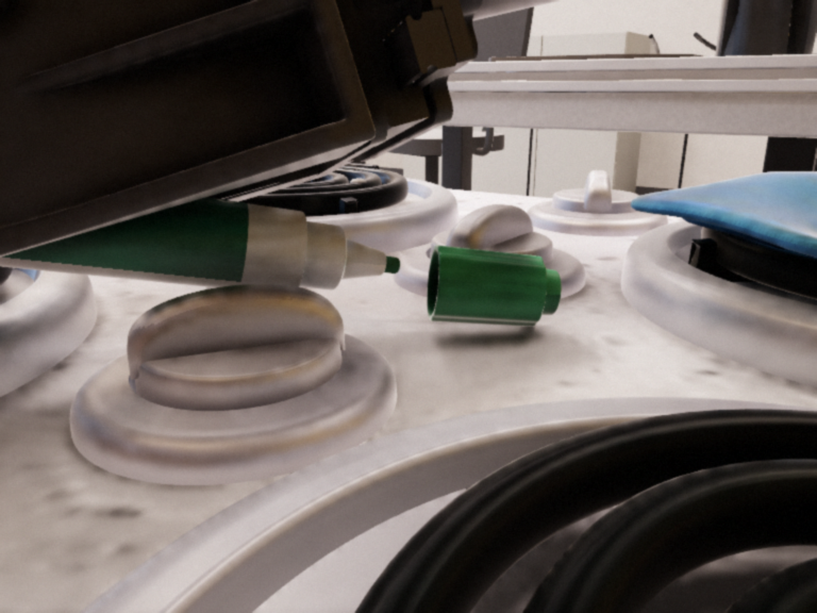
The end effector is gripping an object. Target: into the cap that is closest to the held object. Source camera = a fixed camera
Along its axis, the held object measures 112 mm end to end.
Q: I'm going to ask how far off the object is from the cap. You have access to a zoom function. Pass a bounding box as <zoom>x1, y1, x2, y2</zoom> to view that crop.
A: <zoom>260, 180, 500, 420</zoom>
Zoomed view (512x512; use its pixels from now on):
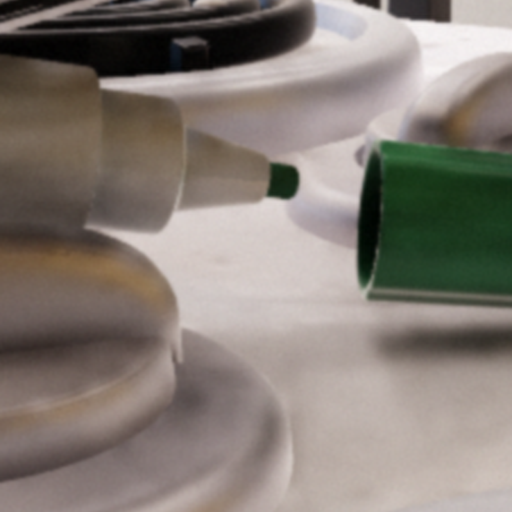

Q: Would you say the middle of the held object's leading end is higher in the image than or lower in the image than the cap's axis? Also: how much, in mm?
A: higher, 3.1 mm

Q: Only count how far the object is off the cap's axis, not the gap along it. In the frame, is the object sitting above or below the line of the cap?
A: Above

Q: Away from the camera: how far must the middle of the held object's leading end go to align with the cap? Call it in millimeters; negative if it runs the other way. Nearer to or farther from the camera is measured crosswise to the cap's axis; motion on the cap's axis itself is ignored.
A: -0.5

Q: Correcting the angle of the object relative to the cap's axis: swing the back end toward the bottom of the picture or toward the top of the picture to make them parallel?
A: down

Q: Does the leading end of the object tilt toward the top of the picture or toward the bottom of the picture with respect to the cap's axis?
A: down

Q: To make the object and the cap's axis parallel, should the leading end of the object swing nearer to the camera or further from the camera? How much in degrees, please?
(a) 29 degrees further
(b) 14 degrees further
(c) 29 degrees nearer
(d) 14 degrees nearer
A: d
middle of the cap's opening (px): (368, 219)
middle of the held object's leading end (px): (295, 183)
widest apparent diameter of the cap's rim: 138 px
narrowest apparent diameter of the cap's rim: 21 px
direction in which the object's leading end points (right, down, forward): [0.93, 0.09, 0.36]
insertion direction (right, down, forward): [0.99, 0.08, 0.12]
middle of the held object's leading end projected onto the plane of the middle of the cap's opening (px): (370, 189)
